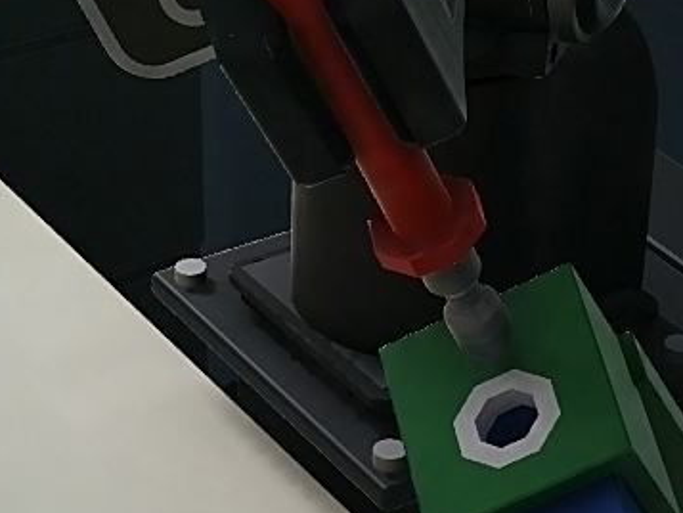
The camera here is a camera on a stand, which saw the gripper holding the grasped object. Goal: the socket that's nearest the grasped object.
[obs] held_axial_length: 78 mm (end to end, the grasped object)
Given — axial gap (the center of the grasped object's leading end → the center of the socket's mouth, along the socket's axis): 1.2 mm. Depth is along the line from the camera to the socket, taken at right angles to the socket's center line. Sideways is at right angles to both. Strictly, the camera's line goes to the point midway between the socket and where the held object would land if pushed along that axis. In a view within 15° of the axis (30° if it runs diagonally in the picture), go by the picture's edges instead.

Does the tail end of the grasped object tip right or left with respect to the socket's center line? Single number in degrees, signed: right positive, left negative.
5

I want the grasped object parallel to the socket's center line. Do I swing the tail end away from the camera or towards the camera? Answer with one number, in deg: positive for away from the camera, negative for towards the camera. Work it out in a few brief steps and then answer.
If it were straight, the grasped object would be seen about 42° from end-on
It's seen about 46° from end-on
Its tail end leans 46 - 42 = 4° away from the camera, so its leading end points towards the camera
So: -4

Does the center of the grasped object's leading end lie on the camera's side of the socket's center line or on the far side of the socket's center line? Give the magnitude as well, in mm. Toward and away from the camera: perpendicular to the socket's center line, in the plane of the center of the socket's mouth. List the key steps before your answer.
Leading end at (495, 352), socket at (506, 418)
Gap along the axis ≈ 1.2 mm
Pushed straight in, it lands at (500, 359)
Its miss has a component of 52.1 px away from the camera
Scale that way ≈ 7.4 px/mm
Offset = 52.1 / 7.4 = 7.0 mm
So: Far side, 7.0 mm
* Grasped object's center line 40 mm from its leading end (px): (350, 81)
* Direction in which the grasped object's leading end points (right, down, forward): [0.36, 0.66, 0.66]
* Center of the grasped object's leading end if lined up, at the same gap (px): (502, 412)
